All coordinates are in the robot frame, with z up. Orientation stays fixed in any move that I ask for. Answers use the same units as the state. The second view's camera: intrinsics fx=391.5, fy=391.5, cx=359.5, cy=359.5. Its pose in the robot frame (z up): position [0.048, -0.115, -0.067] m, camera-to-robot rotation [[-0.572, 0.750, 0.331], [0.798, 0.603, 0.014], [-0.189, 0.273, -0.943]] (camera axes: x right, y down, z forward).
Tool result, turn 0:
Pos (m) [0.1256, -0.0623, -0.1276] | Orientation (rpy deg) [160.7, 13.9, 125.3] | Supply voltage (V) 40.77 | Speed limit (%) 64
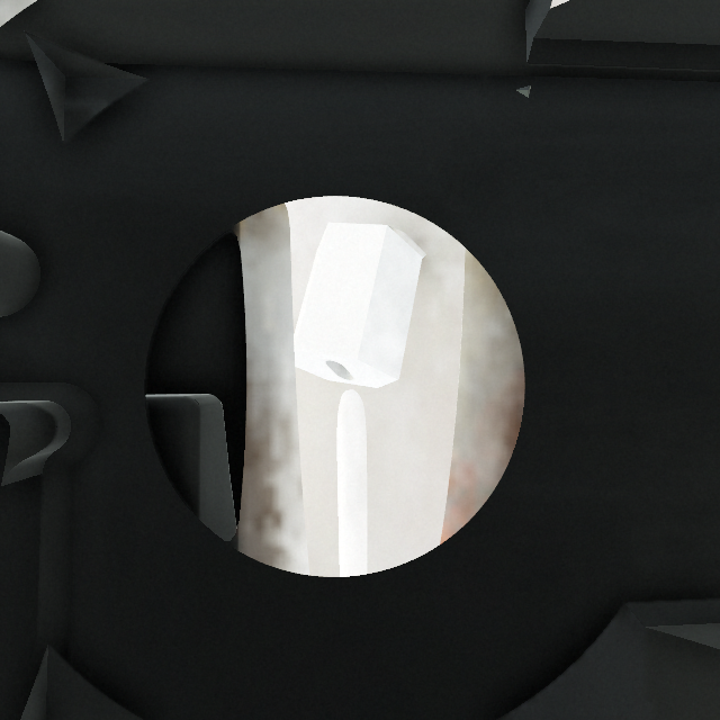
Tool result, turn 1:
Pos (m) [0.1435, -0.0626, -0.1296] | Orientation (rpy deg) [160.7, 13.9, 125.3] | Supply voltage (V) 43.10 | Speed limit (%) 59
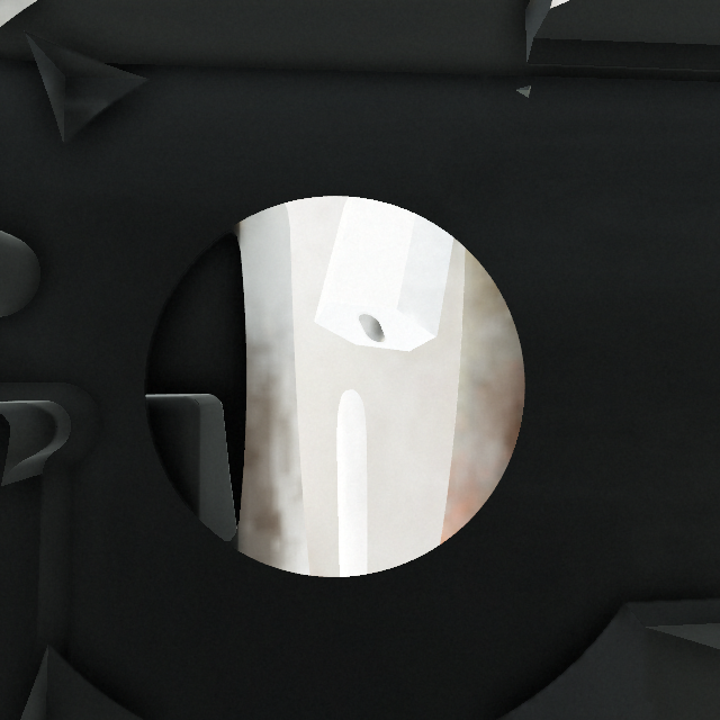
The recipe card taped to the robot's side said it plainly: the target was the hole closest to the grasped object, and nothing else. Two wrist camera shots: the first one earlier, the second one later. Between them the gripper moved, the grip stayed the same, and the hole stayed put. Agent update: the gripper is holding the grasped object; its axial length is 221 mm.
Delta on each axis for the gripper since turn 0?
[0.0179, -0.0003, -0.0020]
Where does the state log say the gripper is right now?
[0.1435, -0.0626, -0.1296]
